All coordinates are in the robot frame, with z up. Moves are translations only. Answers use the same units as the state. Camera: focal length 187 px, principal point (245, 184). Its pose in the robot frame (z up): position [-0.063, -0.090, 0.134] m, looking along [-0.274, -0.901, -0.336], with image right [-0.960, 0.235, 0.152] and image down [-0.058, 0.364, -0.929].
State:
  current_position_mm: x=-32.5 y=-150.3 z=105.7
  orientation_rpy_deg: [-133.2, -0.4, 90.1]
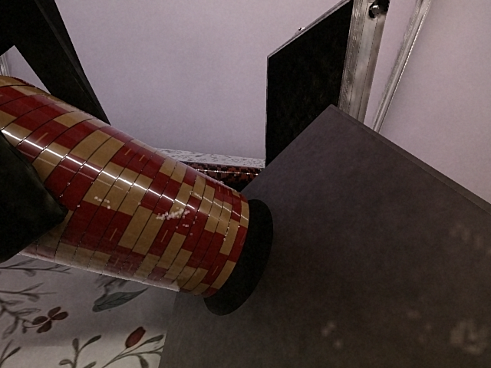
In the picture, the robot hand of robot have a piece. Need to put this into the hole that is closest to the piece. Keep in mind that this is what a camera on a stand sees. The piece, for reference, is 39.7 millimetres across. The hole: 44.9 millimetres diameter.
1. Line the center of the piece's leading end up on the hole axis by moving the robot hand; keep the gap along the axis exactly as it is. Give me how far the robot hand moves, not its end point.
x=0.4 y=0.5 z=-0.8
